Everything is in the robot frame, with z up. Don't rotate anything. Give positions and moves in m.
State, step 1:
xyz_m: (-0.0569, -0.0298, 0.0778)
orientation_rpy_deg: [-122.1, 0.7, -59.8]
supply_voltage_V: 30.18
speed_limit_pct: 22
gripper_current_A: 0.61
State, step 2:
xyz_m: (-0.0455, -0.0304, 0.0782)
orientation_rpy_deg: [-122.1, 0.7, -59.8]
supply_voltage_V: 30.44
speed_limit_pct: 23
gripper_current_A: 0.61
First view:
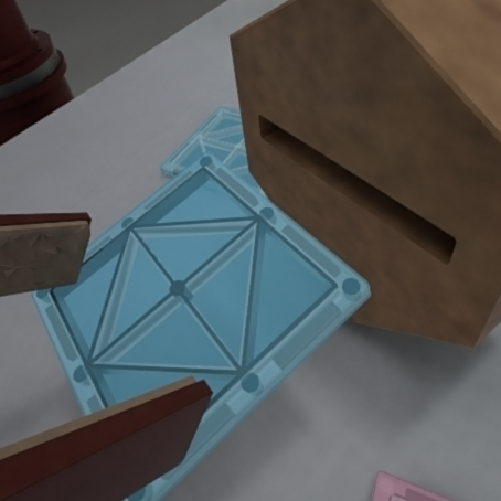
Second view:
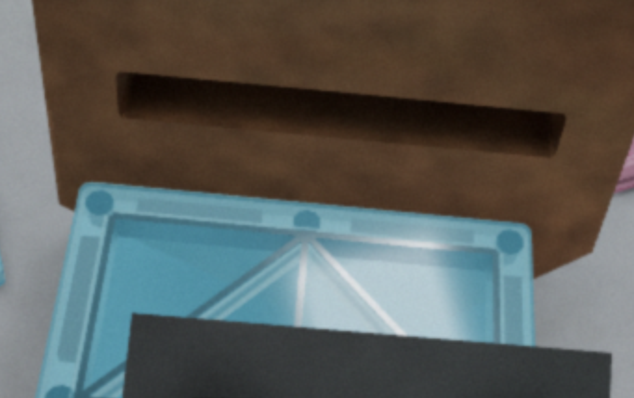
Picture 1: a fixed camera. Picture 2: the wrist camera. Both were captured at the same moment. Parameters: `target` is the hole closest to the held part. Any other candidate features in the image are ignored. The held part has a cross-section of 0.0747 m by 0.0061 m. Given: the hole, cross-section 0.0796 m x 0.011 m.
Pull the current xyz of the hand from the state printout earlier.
(-0.0455, -0.0304, 0.0782)
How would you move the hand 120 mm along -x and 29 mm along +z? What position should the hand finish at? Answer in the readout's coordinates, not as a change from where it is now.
(-0.1655, -0.0304, 0.1072)
